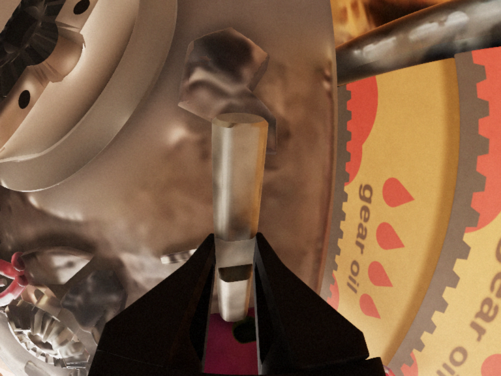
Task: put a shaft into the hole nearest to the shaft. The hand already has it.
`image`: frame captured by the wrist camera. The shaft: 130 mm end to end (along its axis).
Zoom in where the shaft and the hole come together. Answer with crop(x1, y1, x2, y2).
crop(180, 220, 320, 360)
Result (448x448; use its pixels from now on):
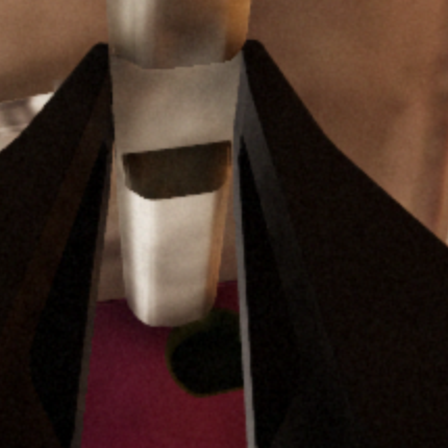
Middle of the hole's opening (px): (216, 353)
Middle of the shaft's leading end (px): (170, 293)
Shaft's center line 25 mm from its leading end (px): (171, 235)
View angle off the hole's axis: 12°
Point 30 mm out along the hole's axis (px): (226, 321)
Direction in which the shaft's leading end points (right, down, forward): [-0.07, 0.86, 0.51]
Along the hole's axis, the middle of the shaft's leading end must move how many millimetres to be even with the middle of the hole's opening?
Can't tell exactly from nearly end-on: about 0 to 7 mm. A side view would settle it.
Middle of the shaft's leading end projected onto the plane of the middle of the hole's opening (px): (170, 298)
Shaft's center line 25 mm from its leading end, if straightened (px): (171, 257)
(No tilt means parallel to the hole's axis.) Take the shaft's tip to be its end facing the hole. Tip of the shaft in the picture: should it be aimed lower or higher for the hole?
higher
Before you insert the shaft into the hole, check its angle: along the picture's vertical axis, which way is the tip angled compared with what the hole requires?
Down
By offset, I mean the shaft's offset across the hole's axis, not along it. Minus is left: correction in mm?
10.4 mm
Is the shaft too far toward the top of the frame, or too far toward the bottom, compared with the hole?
Too far toward the top
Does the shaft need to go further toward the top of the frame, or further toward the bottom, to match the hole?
Further toward the bottom
